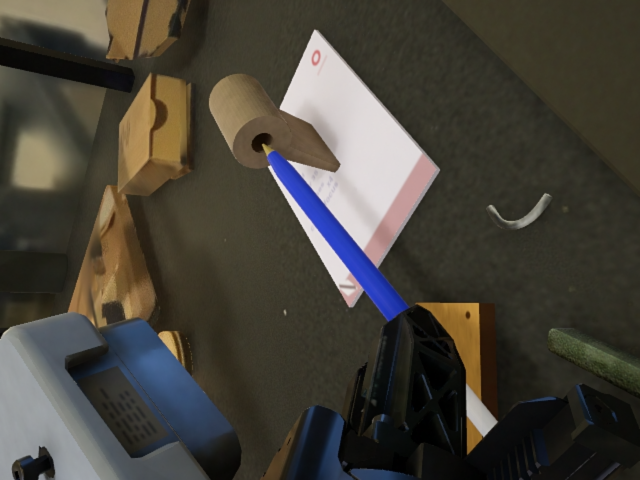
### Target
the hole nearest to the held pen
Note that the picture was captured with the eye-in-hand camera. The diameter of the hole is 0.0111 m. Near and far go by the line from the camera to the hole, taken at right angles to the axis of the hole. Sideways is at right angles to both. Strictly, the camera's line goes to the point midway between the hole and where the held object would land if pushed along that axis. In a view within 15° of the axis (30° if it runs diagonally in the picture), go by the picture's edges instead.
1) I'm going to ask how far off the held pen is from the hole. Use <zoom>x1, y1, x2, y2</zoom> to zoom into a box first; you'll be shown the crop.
<zoom>220, 100, 320, 200</zoom>
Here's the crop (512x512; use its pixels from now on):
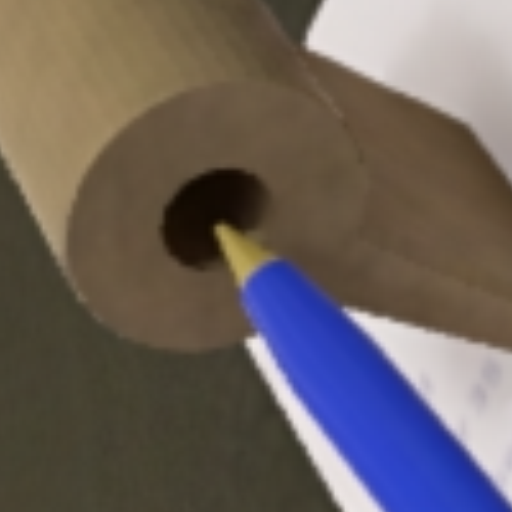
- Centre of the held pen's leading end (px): [220, 227]
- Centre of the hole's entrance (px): [218, 220]
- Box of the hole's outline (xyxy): [161, 167, 274, 271]
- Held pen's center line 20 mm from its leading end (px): [318, 350]
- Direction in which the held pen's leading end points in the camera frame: [-0.49, -0.64, 0.59]
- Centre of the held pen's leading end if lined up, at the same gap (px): [221, 224]
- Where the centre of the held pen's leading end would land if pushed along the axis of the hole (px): [217, 222]
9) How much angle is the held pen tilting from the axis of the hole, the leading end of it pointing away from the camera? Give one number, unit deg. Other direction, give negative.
-5
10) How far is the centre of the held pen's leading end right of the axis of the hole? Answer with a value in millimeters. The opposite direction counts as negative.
-0.2
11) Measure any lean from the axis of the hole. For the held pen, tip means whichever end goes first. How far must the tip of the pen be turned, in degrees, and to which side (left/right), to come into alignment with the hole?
5 degrees, right
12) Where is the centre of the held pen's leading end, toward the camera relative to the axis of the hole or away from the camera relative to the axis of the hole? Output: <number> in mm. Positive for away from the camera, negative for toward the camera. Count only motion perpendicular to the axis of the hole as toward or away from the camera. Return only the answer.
+0.2
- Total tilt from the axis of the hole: 7°
